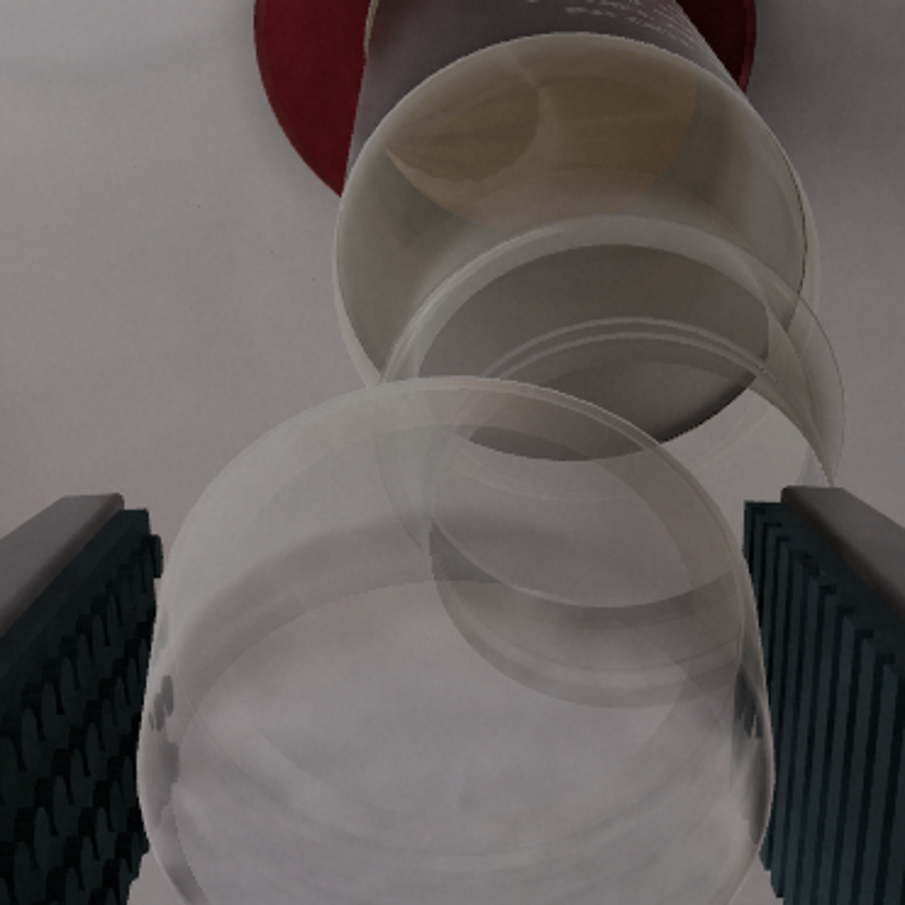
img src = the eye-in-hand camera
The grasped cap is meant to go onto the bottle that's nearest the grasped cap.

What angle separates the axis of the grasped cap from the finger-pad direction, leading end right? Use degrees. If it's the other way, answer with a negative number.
+1
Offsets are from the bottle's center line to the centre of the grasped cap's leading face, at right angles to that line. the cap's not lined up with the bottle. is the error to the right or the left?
to the left
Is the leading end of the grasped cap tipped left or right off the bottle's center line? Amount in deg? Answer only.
right, 1°
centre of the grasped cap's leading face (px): (456, 637)
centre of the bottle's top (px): (631, 527)
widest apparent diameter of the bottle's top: 418 px
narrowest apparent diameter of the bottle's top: 352 px
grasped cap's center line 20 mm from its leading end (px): (455, 819)
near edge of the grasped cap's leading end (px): (414, 368)
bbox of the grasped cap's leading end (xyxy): [160, 368, 753, 856]
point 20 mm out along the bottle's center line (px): (659, 670)
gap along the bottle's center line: 16.2 mm
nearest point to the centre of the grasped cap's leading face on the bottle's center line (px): (653, 639)
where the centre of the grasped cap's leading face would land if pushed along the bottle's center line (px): (454, 524)
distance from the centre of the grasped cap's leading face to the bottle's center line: 14.1 mm
